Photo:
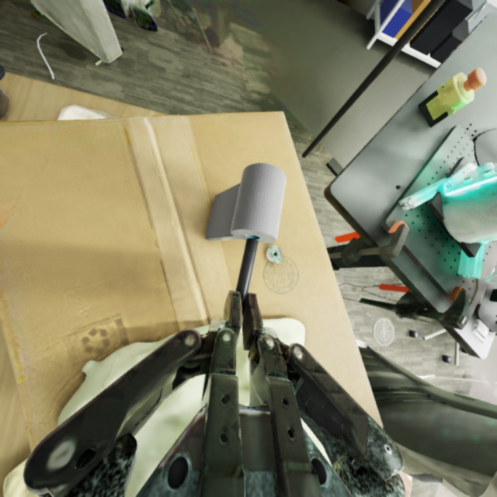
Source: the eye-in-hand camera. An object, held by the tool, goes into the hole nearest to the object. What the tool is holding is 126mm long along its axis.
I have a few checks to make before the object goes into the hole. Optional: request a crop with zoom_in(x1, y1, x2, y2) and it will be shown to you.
zoom_in(200, 210, 300, 310)
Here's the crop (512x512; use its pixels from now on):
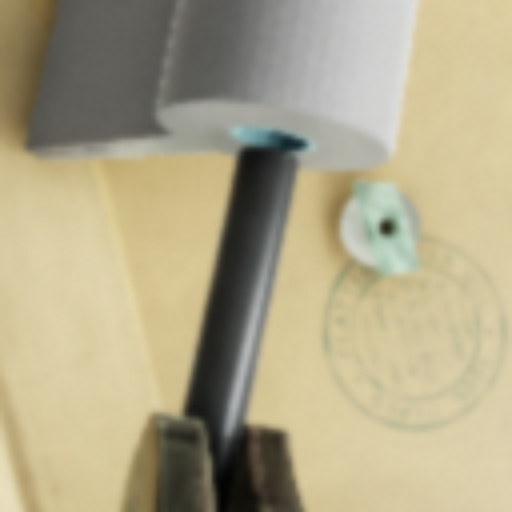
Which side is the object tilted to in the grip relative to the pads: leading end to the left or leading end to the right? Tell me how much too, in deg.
0°
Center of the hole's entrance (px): (272, 139)
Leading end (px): (270, 149)
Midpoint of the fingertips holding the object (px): (203, 462)
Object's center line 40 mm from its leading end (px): (221, 384)
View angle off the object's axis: 81°
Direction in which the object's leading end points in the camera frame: [0.20, -0.97, 0.10]
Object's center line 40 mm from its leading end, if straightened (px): (227, 387)
